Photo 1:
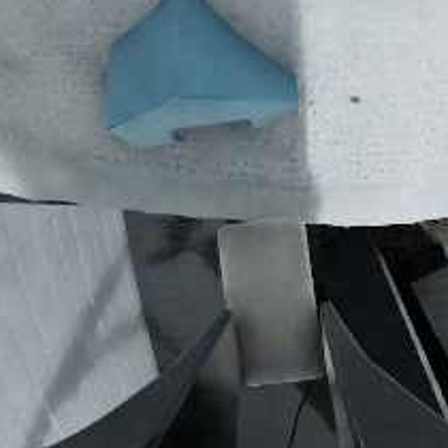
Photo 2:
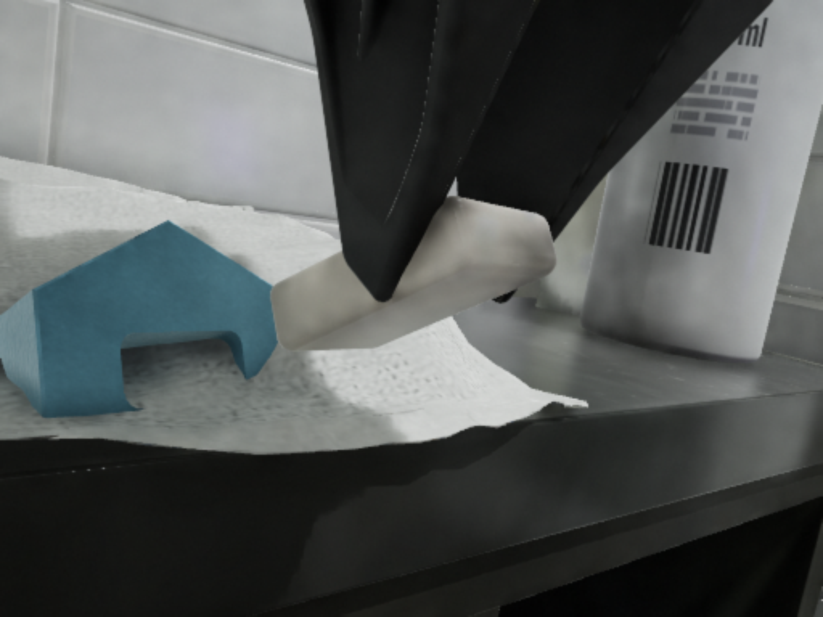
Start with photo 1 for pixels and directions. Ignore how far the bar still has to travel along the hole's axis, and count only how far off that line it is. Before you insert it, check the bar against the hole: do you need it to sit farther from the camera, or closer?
Farther
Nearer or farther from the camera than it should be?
nearer
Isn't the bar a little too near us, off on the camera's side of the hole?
Yes
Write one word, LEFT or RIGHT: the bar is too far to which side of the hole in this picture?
RIGHT
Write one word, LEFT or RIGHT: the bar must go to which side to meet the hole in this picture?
LEFT
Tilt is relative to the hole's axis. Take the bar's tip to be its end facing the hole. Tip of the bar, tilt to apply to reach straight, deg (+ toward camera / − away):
3°
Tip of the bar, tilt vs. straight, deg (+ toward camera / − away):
-3°
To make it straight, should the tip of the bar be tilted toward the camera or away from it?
The tip should be tilted 3° toward the camera.
